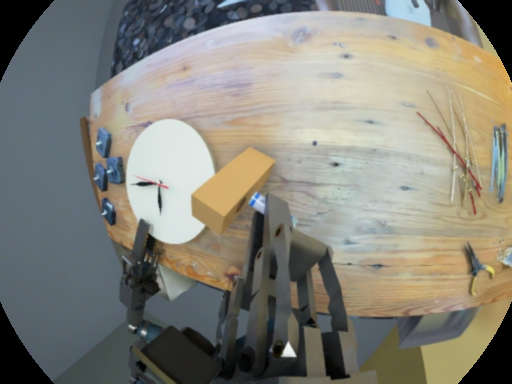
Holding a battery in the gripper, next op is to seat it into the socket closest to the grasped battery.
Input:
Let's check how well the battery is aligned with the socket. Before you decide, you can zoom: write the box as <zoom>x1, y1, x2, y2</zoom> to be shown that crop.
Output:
<zoom>210, 150, 310, 250</zoom>
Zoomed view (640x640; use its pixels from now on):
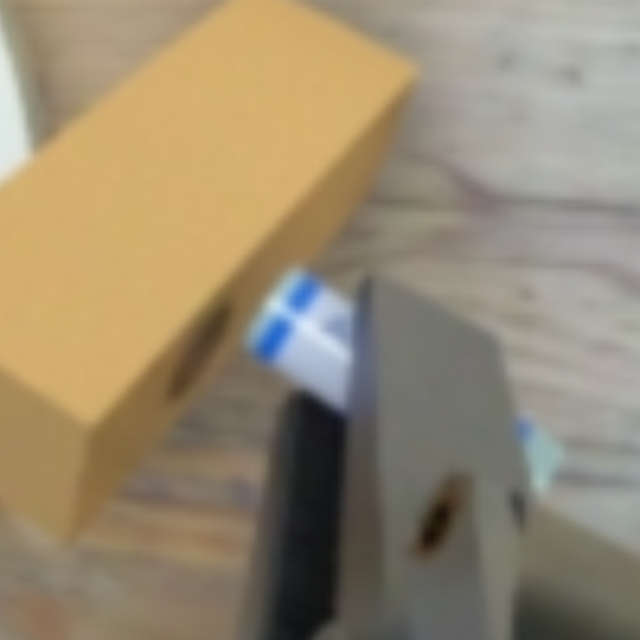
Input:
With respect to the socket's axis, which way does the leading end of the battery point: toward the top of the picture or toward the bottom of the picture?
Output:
Up
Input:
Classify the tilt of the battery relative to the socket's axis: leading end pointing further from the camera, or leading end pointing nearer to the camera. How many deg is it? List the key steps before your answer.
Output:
If it were straight, the battery would be seen about 79° from end-on
It's seen about 86° from end-on
Its rear end leans 86 - 79 = 7° further from the camera, so its leading end points nearer to the camera
Final answer: Nearer, 7°
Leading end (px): [267, 305]
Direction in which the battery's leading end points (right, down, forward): [-0.83, -0.55, 0.08]
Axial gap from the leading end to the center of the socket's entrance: 5.9 mm
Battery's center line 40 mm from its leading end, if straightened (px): [502, 446]
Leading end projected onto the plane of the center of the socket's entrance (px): [233, 284]
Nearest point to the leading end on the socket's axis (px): [232, 373]
